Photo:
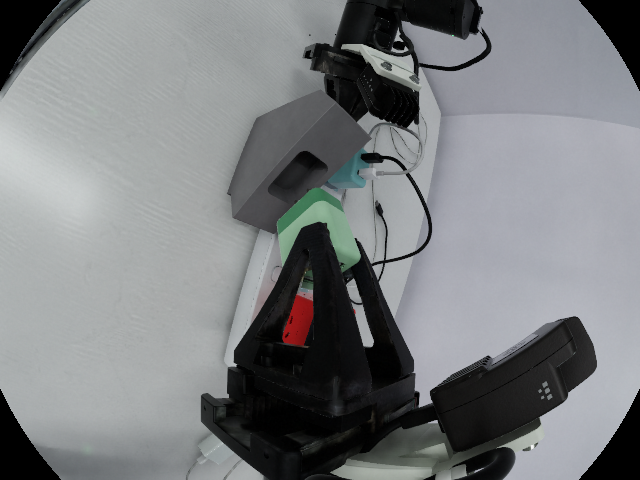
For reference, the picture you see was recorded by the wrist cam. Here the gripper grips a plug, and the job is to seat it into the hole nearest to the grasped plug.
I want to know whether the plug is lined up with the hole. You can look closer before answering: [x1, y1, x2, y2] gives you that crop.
[210, 130, 350, 270]
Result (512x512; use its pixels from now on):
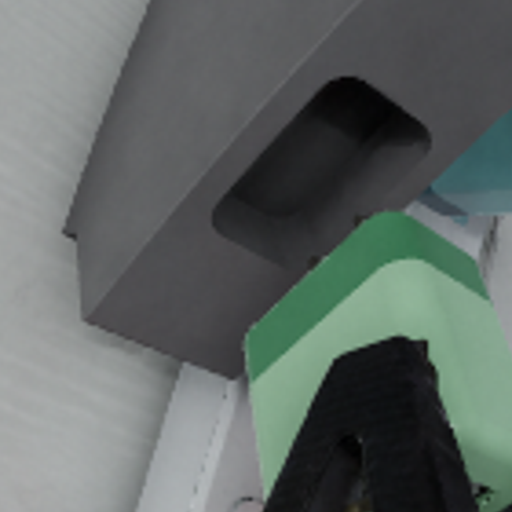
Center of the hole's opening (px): (321, 180)
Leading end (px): (343, 242)
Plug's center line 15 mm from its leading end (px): (357, 297)
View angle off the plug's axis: 42°
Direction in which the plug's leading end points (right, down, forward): [-0.21, -0.78, 0.60]
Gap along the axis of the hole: 21 mm
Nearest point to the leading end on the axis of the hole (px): (347, 241)
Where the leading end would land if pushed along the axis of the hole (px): (317, 180)
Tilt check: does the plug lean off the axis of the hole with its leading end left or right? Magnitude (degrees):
6° right
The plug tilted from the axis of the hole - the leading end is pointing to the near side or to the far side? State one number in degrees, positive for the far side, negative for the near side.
0
